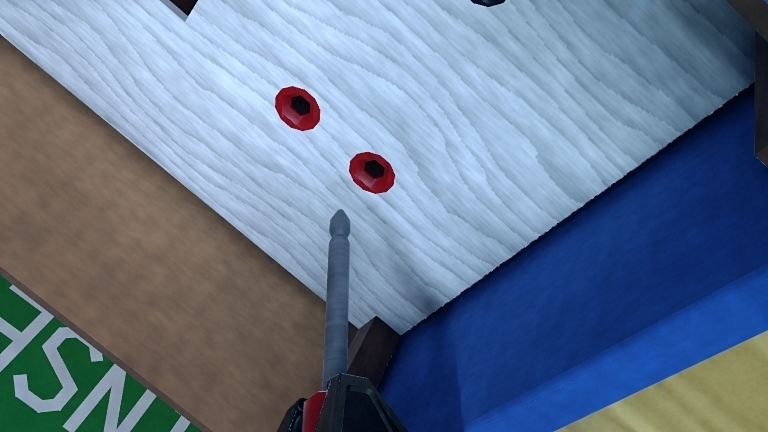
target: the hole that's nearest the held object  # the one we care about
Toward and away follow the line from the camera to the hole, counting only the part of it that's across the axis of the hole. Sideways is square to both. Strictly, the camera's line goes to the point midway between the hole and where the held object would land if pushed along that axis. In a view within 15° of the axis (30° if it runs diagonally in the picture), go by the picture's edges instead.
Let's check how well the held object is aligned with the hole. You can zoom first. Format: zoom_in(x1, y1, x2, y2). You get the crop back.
zoom_in(190, 120, 450, 380)
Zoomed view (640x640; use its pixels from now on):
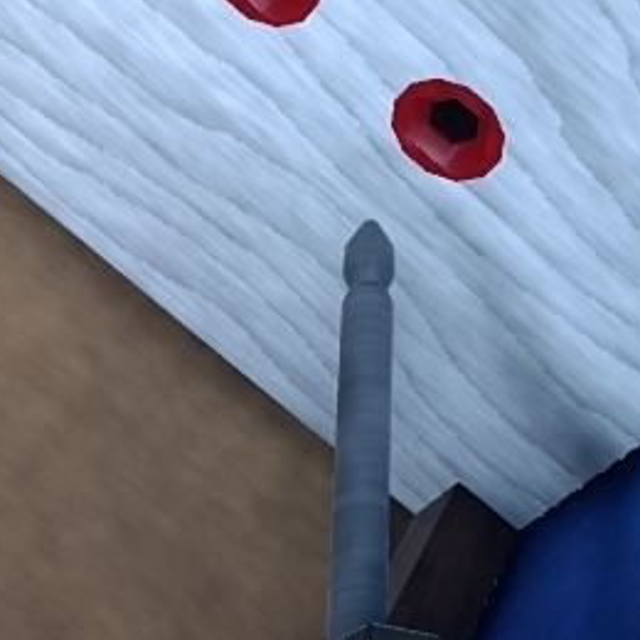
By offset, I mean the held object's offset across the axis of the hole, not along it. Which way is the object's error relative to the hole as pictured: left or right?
Left
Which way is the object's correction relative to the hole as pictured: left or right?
Right
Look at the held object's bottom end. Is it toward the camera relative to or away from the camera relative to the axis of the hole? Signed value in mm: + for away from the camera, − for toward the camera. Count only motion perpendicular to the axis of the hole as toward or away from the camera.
-0.4
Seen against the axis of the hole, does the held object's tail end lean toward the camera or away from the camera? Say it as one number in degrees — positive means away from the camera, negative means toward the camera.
+2.3
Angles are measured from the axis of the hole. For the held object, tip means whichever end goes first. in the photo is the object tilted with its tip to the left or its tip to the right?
left
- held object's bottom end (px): (370, 225)
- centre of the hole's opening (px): (447, 131)
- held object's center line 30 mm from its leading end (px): (359, 560)
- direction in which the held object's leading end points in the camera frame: [-0.01, -0.77, 0.64]
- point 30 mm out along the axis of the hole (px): (302, 350)
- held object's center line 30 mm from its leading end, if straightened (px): (199, 479)
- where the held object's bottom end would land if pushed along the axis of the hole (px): (440, 121)
